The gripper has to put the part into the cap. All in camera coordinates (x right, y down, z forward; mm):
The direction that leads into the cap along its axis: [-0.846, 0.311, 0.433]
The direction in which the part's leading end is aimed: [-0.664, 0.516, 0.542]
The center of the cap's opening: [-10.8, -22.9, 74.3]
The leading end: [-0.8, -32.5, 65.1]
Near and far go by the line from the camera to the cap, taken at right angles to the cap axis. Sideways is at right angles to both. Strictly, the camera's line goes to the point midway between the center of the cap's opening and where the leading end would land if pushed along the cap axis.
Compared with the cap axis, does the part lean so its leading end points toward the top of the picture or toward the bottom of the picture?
down

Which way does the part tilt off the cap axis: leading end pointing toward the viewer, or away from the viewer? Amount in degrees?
2° away

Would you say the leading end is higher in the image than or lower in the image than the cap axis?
higher

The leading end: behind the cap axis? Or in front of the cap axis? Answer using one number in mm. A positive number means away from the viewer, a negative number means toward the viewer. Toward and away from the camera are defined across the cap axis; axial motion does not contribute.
-0.4
